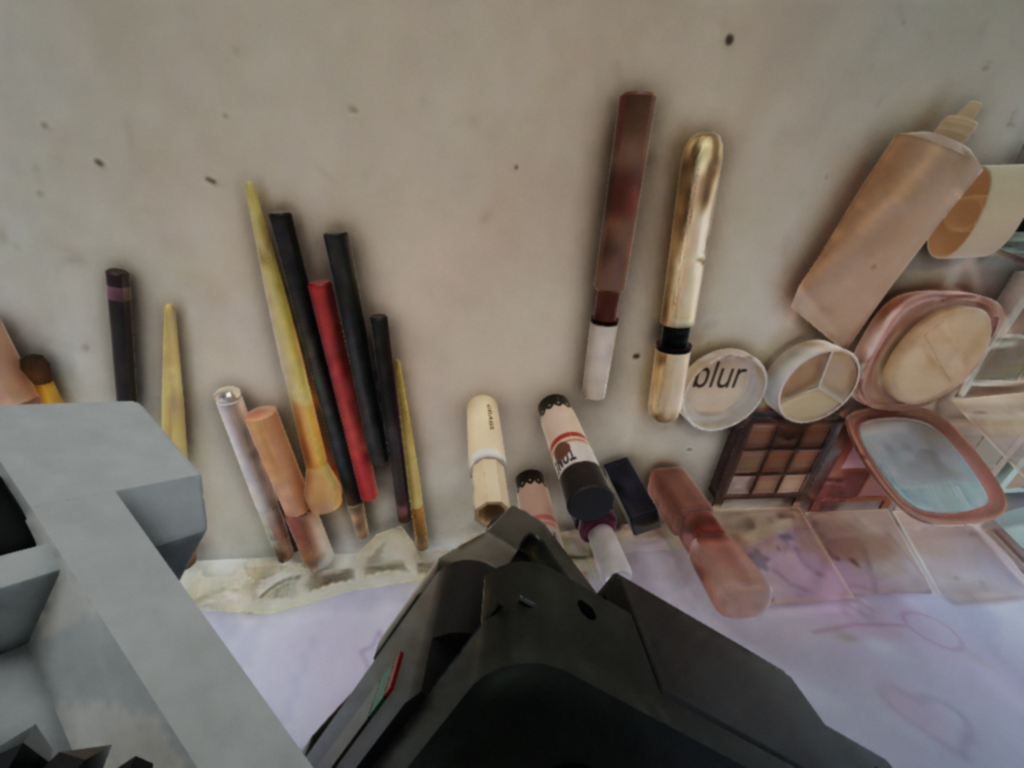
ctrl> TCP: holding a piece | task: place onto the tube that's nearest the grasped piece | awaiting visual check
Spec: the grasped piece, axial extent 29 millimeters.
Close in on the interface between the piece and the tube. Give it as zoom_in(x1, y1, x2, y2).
zoom_in(460, 500, 560, 600)
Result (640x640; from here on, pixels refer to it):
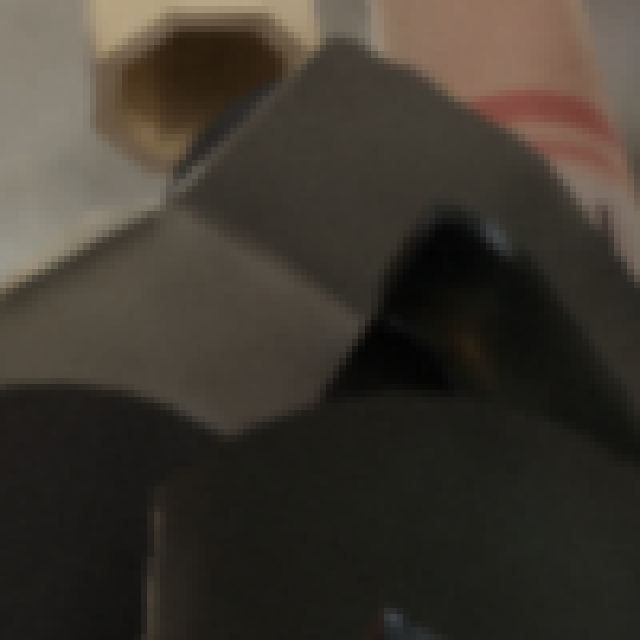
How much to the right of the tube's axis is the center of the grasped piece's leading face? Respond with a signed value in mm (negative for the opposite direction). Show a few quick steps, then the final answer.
Leading end at (311, 175), tube at (207, 94)
Gap along the axis ≈ 4.6 mm
Pushed straight on, it lands at (303, 116)
Its miss has a component of 92.9 px to the right
Scale that way ≈ 16.7 px/mm
Offset = 92.9 / 16.7 = 5.6 mm
So: 5.6
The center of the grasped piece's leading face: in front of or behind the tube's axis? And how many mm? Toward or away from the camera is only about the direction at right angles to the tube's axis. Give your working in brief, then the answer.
Leading end at (311, 175), tube at (207, 94)
Gap along the axis ≈ 4.6 mm
Pushed straight on, it lands at (303, 116)
Its miss has a component of 35.3 px away from the viewer
Scale that way ≈ 12.12 px/mm
Offset = 35.3 / 12.12 = 2.9 mm
So: Behind, 2.9 mm
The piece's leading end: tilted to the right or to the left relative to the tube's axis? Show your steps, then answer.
Leading end at (311, 175)
10 mm back along its center line: (367, 304)
If it were straight, that would be at (330, 315)
The difference has a component of 38.1 px to the right
At about 18.02 px/mm, that's 38.1 / 18.02 = 2.1 mm
Its rear end leans asin(2.1 / 10) = 12° that way, so its leading end points to the left
So: Left
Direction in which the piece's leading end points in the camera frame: [-0.32, -0.42, 0.85]
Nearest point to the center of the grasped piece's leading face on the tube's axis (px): (213, 153)
